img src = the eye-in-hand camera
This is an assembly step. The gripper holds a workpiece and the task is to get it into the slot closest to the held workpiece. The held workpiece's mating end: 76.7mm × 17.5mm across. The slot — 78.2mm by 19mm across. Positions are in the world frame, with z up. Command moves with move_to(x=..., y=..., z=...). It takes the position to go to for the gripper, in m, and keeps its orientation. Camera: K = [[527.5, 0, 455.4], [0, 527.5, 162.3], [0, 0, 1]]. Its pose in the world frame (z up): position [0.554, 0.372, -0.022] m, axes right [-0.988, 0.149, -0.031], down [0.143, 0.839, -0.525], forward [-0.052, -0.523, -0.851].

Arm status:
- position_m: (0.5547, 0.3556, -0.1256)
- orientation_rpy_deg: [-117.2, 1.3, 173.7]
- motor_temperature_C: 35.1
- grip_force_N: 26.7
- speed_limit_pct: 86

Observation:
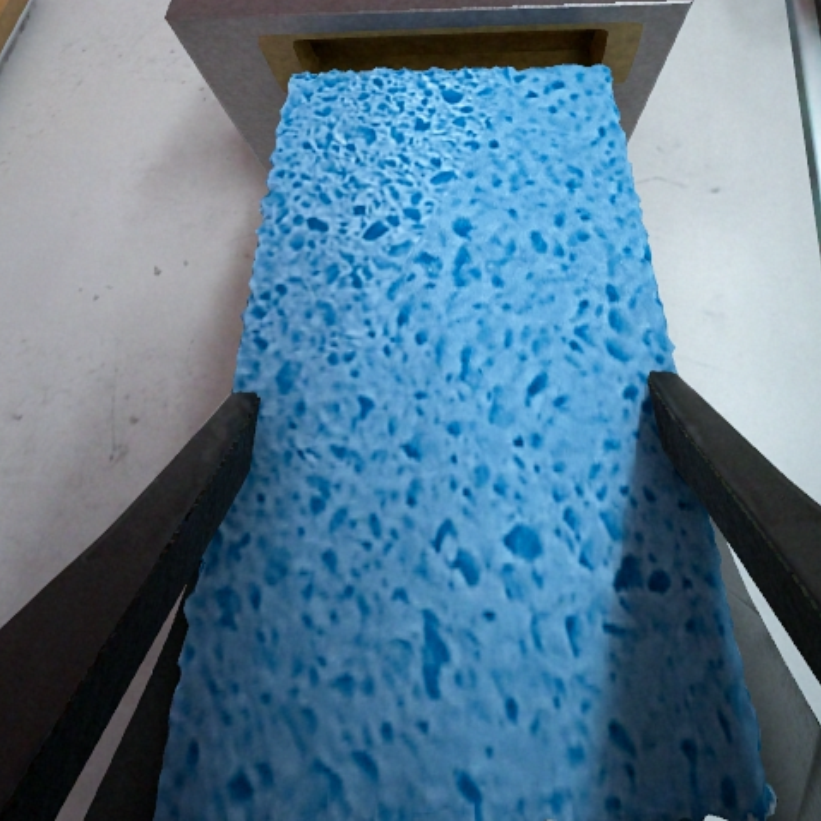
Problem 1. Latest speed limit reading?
86%
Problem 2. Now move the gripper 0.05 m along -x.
move_to(x=0.5047, y=0.3556, z=-0.1256)
